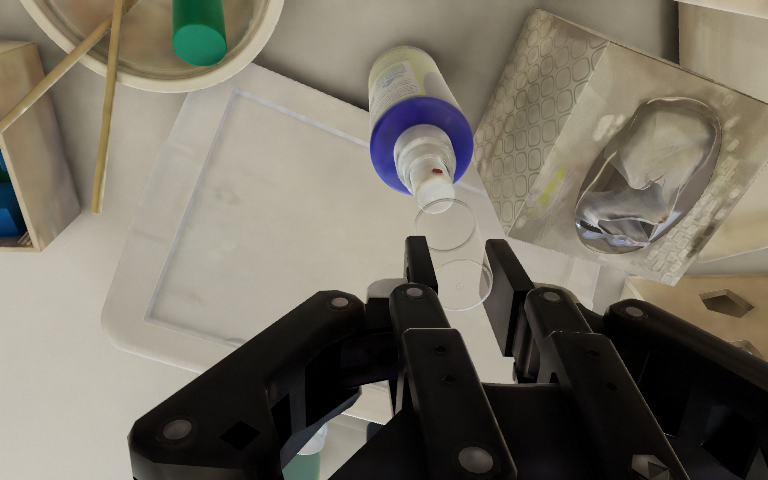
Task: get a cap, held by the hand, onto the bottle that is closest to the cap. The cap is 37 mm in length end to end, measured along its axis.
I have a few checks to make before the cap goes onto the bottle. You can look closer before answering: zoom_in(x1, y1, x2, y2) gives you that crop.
zoom_in(320, 130, 520, 330)
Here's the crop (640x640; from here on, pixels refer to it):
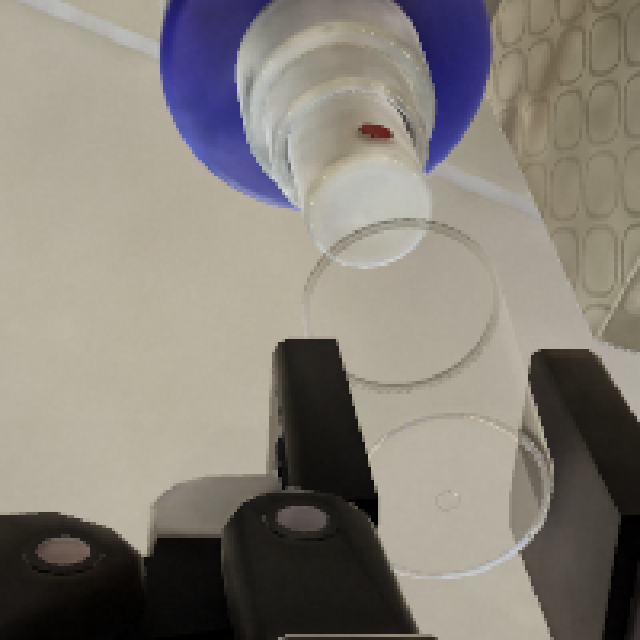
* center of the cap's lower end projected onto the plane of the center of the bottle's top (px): (381, 237)
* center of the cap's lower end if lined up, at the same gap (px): (388, 280)
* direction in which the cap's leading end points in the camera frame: [-0.02, -0.53, 0.85]
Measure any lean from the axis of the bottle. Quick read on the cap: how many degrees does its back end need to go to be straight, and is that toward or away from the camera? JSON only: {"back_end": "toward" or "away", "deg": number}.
{"back_end": "toward", "deg": 2}
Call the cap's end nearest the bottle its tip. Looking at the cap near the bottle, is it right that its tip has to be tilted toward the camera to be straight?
No
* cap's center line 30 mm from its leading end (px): (437, 459)
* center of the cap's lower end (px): (400, 306)
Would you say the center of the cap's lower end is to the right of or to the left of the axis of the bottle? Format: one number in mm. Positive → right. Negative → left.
0.6
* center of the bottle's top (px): (369, 213)
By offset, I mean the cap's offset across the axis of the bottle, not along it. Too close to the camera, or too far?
Too far.
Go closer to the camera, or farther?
Closer.
